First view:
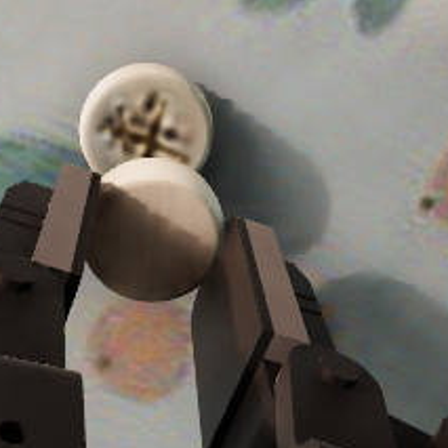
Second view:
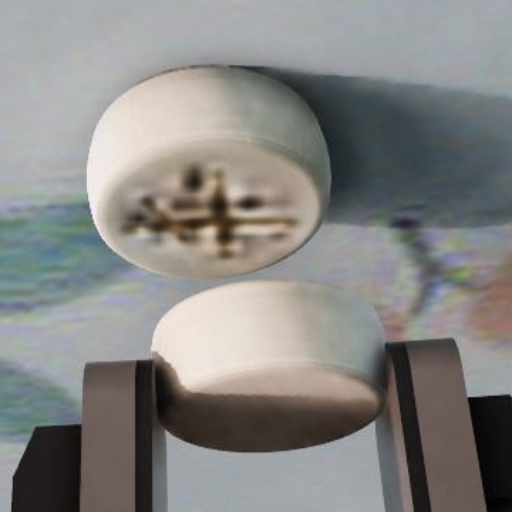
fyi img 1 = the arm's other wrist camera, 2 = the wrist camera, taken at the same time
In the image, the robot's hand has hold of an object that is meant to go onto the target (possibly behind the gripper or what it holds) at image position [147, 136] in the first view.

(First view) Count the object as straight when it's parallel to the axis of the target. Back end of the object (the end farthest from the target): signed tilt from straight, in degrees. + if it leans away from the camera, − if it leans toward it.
6°
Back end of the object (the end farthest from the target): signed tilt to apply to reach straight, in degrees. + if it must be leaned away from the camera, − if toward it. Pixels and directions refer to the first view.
-6°
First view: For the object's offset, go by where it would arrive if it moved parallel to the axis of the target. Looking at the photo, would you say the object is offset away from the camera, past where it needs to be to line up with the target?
Yes
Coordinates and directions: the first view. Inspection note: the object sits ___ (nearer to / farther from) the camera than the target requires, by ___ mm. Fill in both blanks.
Farther from, 13.5 mm
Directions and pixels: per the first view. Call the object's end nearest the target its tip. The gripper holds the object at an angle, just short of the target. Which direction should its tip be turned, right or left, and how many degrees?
Left, 4 degrees
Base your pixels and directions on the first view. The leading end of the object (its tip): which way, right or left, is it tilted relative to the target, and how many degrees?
Right, 4°
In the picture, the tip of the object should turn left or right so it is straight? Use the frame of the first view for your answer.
left
